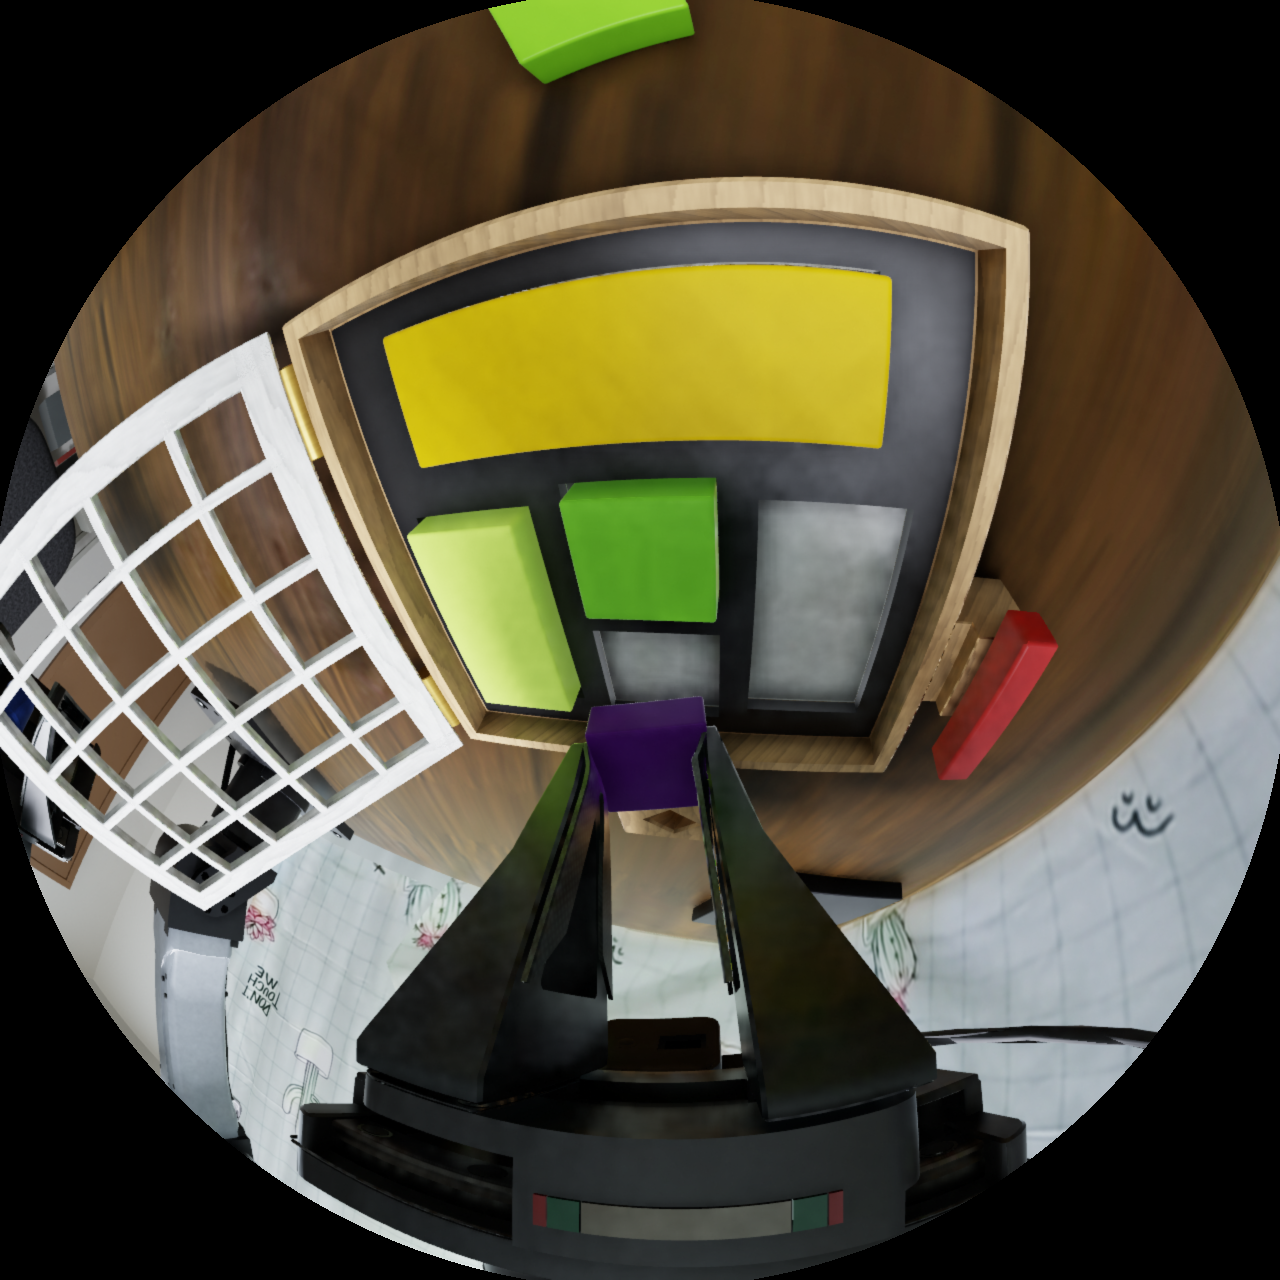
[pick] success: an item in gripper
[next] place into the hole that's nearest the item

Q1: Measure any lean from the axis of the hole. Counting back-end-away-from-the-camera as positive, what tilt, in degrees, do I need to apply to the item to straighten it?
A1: 16 degrees
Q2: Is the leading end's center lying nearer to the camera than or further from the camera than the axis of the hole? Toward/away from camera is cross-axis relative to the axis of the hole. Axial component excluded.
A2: further
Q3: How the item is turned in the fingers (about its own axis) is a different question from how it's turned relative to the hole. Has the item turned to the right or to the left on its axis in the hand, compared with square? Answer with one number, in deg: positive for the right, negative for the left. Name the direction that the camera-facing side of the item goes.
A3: +1
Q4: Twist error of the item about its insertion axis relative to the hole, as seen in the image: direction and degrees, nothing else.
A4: counterclockwise 4°
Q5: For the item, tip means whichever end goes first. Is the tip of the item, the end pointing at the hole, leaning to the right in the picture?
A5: No
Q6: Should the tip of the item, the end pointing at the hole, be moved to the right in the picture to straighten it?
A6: Yes
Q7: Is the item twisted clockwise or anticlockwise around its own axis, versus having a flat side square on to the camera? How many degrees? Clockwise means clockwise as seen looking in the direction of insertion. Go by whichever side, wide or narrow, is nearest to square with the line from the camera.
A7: 9 deg anticlockwise
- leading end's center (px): [653, 743]
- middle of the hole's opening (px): [660, 677]
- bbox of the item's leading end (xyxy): [590, 694, 709, 783]
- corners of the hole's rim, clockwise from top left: [591, 630], [720, 634], [719, 717], [612, 709]
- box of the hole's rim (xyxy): [591, 630, 720, 717]
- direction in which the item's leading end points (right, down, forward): [0.05, -0.47, 0.88]
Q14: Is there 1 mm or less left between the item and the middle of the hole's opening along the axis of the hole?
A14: no
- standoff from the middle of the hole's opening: 11 mm
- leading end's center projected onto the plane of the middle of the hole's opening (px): [660, 708]
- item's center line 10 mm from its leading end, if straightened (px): [646, 776]
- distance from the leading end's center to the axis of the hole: 13 mm
